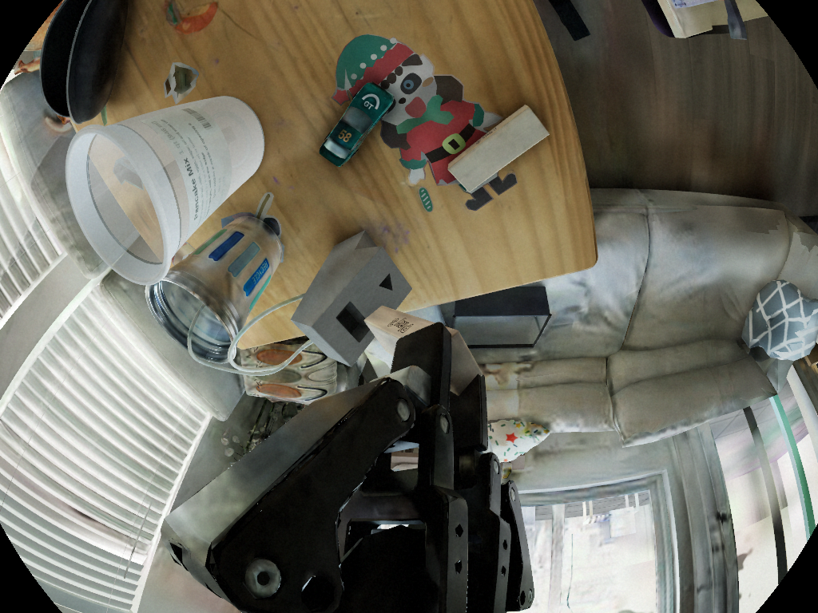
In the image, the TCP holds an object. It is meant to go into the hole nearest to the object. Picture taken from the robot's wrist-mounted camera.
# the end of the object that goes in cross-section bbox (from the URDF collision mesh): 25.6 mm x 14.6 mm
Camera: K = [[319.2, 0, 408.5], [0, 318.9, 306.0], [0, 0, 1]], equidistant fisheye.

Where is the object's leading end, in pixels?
(384, 328)
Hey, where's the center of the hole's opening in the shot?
(354, 322)
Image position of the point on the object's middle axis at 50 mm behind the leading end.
(426, 349)
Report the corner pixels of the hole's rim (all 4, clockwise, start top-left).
(350, 300), (372, 326), (359, 343), (335, 317)
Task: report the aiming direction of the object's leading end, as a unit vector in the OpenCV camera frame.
[-0.46, -0.13, 0.88]
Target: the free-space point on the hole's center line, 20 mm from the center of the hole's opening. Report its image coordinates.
(371, 326)
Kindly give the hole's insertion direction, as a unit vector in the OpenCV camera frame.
[-0.66, -0.08, 0.75]
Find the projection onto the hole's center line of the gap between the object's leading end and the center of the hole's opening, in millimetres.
33.8 mm
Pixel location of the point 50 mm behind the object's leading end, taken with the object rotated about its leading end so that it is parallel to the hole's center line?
(446, 342)
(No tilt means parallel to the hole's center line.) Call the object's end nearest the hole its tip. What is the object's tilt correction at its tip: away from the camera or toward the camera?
The tip needs 13° toward the camera.
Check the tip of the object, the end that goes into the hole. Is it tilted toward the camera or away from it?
Away from it
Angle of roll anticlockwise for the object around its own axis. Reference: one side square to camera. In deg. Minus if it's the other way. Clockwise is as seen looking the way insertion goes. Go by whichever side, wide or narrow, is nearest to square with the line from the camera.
-26
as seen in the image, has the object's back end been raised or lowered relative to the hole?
it's been lowered.
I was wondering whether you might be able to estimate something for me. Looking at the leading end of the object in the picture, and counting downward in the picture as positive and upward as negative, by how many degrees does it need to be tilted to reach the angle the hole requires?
+6°
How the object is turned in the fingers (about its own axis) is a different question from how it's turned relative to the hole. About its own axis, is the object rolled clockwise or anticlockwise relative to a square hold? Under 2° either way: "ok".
clockwise
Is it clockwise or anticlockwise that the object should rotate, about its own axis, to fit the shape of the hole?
anticlockwise
